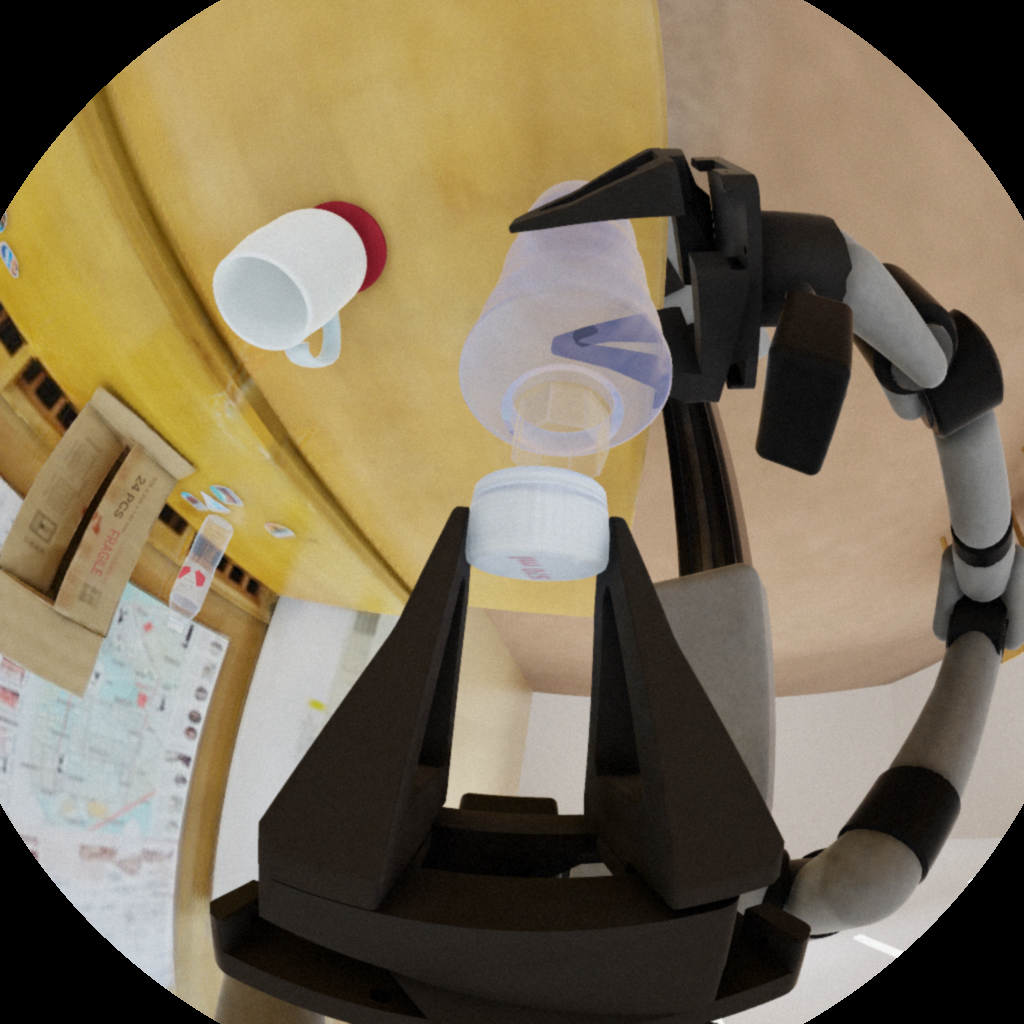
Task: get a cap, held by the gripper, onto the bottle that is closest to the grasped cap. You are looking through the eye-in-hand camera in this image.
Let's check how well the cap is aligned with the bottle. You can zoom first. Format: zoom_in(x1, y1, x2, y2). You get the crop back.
zoom_in(440, 330, 730, 620)
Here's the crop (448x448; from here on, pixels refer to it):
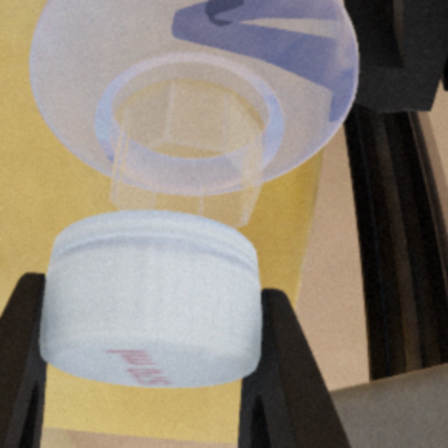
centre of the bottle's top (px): [183, 193]
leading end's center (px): [154, 253]
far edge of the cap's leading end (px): [150, 287]
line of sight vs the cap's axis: 67.5 degrees
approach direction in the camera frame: [0.15, -0.83, 0.54]
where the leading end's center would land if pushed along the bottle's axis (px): [164, 179]
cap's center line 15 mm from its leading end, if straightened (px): [143, 337]
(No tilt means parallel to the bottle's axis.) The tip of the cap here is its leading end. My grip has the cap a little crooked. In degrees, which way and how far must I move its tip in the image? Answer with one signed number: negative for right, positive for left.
-4.0°
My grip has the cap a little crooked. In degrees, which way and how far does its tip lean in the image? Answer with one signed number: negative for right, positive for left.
4.0°
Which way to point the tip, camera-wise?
Away from the camera.
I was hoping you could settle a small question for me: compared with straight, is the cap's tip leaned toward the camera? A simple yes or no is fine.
Yes
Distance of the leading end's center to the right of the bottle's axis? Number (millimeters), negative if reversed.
-3.5
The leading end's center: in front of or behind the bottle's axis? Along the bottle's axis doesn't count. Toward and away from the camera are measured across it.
in front
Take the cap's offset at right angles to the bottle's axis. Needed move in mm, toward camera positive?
-3.2 mm
